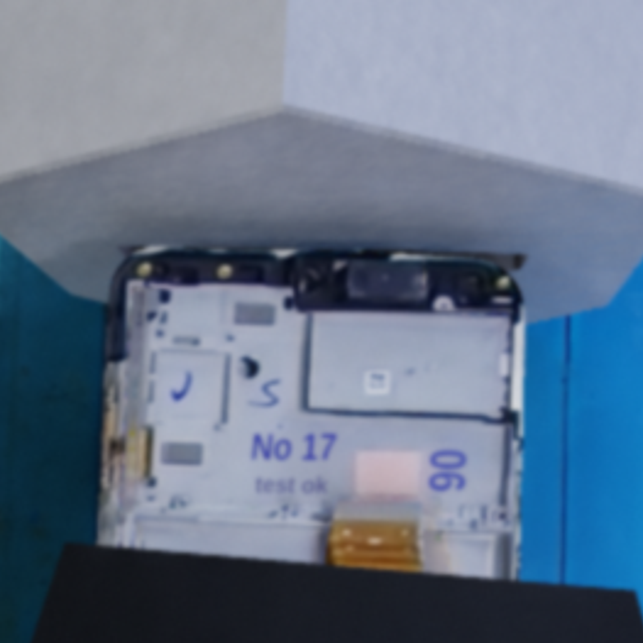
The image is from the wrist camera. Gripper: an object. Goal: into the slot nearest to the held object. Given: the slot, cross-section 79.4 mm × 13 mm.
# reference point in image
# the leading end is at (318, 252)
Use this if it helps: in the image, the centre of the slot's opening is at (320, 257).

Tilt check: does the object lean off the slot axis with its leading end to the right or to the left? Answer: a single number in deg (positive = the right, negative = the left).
0

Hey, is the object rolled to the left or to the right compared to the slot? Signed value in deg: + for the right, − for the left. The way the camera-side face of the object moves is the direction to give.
+5

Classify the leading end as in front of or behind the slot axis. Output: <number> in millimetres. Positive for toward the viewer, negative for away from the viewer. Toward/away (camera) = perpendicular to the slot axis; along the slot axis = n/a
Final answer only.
+16.9

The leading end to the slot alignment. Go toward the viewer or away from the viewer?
Away
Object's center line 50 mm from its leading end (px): (305, 528)
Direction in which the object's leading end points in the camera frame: [0.04, -1.00, 0.05]
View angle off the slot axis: 74 deg
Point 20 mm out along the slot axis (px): (316, 358)
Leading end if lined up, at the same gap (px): (320, 277)
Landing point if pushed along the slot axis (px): (319, 231)
